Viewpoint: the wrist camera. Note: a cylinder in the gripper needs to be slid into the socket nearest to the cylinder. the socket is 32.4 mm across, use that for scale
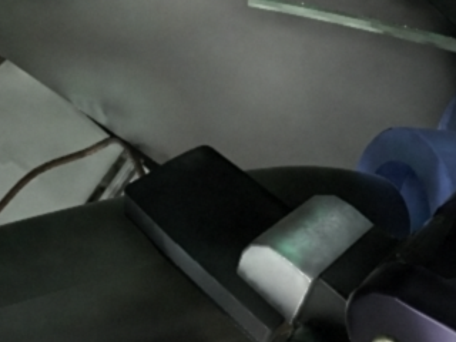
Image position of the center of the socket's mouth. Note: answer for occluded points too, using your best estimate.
(394, 218)
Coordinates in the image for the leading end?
(382, 218)
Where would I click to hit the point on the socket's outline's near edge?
(430, 216)
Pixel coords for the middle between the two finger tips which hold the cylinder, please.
(157, 244)
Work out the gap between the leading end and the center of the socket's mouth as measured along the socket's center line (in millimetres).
3.8
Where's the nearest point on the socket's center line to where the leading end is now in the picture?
(382, 219)
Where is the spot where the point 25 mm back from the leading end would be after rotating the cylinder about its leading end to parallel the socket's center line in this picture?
(298, 224)
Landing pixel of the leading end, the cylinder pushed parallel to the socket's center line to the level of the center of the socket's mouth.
(393, 217)
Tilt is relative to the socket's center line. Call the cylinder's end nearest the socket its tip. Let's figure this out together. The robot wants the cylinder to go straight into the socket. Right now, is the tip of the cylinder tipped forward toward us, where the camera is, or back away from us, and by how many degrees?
Back away from us, 8 degrees.
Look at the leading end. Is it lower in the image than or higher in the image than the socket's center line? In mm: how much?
0.1 mm higher
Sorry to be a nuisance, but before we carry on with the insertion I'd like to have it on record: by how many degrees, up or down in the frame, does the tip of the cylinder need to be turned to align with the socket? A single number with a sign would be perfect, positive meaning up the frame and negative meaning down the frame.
-9°
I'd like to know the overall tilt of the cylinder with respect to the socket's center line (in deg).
12
